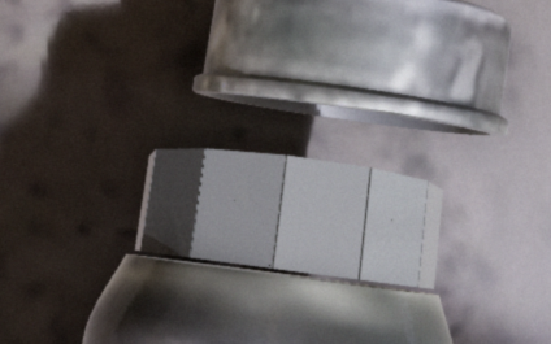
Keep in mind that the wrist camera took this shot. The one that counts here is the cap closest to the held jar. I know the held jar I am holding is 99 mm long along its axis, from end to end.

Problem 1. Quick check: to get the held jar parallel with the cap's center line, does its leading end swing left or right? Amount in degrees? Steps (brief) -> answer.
Leading end at (294, 173)
20 mm back along its center line: (274, 338)
If it were straight, that would be at (272, 336)
The difference has a component of 2.7 px right
At about 8.22 px/mm, that's 2.7 / 8.22 = 0.3 mm
Its back end leans asin(0.3 / 20) = 1° that way, so its leading end points left
Final answer: 1 degree right

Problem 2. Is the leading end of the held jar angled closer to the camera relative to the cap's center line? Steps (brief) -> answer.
If it were straight, the held jar would be seen about 90° from end-on
It's seen about 84° from end-on
Its back end leans 90 - 84 = 6° closer to the camera, so its leading end points farther from the camera
Final answer: no

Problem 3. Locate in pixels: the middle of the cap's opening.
(348, 112)

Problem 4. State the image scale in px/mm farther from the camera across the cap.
0.4

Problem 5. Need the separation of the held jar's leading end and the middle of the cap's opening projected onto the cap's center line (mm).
9.1

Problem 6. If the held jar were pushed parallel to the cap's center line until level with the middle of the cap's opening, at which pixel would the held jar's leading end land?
(304, 101)

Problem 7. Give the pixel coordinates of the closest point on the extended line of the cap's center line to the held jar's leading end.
(339, 179)
